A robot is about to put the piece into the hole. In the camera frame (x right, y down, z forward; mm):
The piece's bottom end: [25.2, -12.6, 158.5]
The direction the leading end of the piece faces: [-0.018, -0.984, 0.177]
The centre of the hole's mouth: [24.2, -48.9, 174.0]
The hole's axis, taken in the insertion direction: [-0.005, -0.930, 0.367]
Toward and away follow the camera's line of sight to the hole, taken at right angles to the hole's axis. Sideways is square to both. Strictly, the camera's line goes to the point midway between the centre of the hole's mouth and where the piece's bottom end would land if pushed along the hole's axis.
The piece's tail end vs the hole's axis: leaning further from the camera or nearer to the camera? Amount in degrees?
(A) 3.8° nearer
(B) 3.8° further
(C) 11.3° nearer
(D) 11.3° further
D

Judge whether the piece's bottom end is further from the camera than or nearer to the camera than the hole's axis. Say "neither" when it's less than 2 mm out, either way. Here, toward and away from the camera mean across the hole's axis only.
neither

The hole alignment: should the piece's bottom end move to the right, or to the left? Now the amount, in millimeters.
left, 1.0 mm

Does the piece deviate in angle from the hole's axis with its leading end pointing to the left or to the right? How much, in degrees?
right, 1.2°
